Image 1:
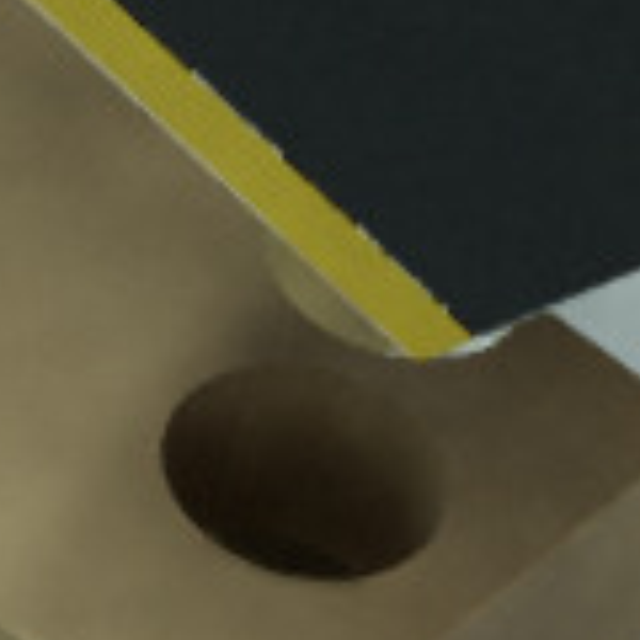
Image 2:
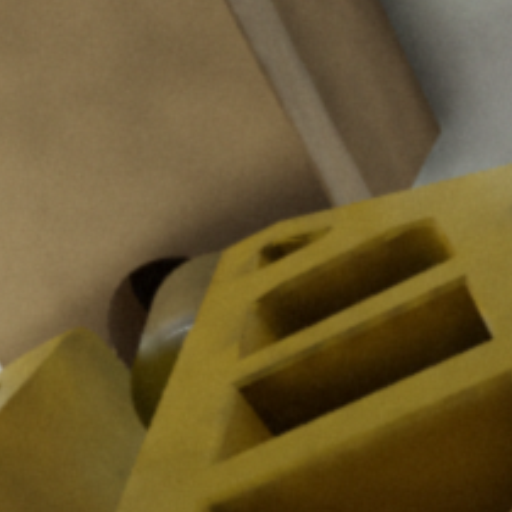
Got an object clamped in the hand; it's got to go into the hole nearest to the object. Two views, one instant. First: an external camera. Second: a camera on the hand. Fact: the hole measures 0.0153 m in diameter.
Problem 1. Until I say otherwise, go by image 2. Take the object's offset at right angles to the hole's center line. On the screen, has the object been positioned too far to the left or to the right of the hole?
It has been positioned too far to the right.
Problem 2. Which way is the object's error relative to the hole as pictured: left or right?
Right
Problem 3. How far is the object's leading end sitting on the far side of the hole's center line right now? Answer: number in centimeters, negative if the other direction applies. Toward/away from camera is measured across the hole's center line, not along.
-0.63
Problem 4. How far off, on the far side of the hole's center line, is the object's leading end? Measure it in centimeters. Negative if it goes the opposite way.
-0.63
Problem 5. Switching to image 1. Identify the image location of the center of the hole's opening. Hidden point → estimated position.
[305, 471]
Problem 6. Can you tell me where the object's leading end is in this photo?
[397, 264]
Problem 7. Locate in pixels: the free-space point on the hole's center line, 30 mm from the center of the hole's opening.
[422, 69]
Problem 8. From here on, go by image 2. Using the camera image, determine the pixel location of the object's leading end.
[229, 321]
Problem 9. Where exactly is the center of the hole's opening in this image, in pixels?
[181, 325]
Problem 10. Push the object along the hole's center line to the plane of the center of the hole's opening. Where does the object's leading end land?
[236, 280]
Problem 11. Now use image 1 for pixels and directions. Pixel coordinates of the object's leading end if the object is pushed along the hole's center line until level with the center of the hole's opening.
[363, 381]
